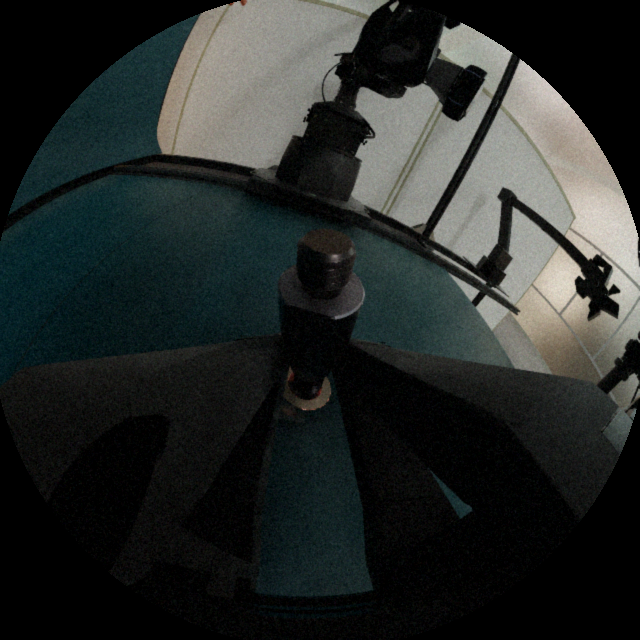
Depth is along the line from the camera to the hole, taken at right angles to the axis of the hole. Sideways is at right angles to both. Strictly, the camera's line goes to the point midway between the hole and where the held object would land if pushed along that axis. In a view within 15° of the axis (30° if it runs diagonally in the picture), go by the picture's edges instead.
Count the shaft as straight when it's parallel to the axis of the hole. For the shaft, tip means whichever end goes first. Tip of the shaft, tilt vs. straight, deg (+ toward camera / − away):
-15.0°
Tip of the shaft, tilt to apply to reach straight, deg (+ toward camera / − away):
15.0°
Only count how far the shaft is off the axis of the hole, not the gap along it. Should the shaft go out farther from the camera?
Yes
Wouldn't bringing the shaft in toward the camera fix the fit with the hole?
No
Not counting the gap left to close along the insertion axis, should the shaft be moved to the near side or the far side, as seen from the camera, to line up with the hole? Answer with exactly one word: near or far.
far
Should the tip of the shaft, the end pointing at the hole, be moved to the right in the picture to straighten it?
No
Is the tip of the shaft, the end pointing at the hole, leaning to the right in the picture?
Yes
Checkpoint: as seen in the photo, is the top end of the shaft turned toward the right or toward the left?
left
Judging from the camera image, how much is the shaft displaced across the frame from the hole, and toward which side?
1.1 mm toward the right
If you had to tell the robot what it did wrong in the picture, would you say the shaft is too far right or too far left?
I'd say it's too far right.
